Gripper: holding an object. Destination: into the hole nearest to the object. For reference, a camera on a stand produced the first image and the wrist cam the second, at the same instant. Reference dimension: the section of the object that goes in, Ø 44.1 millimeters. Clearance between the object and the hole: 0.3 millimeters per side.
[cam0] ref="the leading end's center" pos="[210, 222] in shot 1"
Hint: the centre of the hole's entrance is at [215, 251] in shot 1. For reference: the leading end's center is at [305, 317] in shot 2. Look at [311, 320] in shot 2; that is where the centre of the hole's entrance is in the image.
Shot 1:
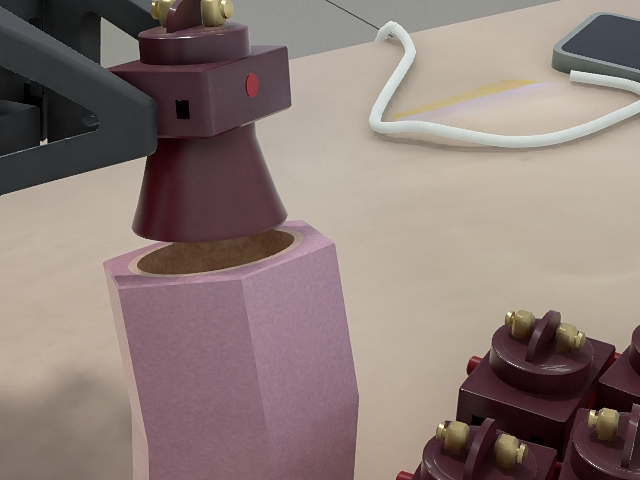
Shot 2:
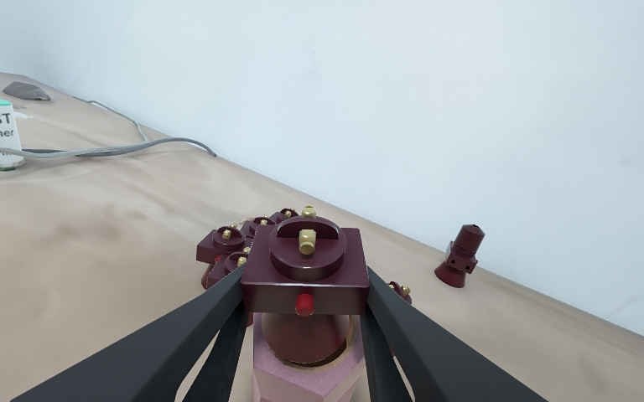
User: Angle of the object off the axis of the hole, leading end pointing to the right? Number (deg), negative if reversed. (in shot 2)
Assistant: 1
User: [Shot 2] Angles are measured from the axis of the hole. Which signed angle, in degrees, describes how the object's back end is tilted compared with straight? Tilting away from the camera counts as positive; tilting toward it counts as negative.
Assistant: +5°
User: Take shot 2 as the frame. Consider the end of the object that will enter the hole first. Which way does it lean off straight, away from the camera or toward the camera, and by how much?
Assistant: Toward the camera, 5°
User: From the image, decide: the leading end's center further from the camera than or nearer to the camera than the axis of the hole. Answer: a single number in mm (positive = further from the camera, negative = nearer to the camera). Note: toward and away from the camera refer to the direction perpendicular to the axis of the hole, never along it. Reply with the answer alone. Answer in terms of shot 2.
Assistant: -2
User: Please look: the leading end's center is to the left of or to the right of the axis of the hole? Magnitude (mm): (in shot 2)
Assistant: 3 mm left
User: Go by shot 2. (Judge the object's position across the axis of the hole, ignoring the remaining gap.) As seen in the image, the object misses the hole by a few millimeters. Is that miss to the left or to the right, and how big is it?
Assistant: To the left, 3 mm
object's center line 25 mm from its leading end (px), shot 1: [202, 135]
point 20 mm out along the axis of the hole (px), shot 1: [203, 182]
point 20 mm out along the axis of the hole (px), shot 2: [313, 300]
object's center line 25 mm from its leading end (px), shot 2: [306, 285]
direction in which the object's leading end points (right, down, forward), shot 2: [-0.05, 0.82, 0.57]
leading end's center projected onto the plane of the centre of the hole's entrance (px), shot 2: [305, 324]
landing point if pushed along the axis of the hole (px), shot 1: [214, 248]
